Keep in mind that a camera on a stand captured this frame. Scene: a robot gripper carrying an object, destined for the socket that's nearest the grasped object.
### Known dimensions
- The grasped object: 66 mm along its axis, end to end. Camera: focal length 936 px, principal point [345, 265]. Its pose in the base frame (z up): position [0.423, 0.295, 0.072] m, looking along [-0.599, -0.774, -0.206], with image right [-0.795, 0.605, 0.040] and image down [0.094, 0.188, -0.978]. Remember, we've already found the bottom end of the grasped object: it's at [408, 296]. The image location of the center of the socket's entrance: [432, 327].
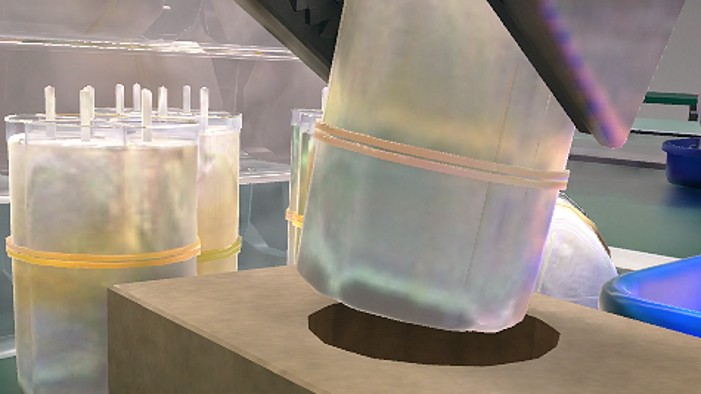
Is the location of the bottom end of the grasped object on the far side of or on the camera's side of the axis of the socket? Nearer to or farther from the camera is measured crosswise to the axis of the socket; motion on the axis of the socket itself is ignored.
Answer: far side
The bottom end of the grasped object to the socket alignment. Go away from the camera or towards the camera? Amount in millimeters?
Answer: towards, 5.6 mm
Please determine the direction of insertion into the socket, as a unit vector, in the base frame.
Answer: [0.00, 0.00, -1.00]
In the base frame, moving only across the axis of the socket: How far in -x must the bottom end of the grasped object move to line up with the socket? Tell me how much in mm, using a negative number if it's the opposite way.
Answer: -0.8
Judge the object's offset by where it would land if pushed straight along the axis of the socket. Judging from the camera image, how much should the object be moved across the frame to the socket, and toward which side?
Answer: 4.0 mm toward the right
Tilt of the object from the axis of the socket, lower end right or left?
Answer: left
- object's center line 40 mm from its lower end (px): [463, 48]
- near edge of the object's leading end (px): [405, 325]
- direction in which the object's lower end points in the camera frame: [-0.20, 0.96, 0.20]
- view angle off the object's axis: 77°
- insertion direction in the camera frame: [-0.04, 0.98, 0.21]
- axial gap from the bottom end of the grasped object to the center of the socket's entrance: 3.3 mm
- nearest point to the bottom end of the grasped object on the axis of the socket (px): [433, 306]
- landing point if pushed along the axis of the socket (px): [407, 316]
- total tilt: 9°
